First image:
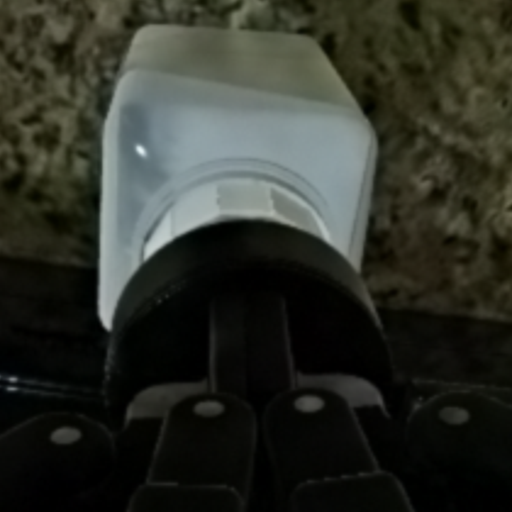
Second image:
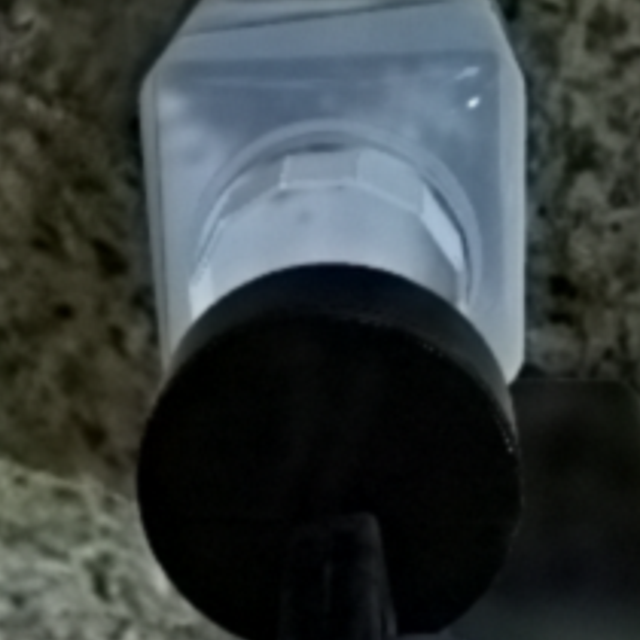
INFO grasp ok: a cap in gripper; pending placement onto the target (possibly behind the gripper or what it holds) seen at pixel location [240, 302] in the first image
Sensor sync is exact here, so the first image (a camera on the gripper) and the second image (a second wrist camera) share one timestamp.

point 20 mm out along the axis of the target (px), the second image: (324, 357)
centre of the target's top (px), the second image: (328, 311)
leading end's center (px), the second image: (333, 429)
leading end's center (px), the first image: (243, 340)
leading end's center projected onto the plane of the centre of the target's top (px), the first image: (236, 274)
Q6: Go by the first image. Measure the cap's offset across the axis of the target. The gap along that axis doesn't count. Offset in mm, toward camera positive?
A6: 7 mm
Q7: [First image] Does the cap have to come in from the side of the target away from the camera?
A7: No
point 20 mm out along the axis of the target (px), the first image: (245, 344)
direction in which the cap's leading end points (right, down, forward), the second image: [0.07, -0.34, 0.94]
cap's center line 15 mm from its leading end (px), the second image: (328, 475)
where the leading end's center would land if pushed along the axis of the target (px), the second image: (340, 350)
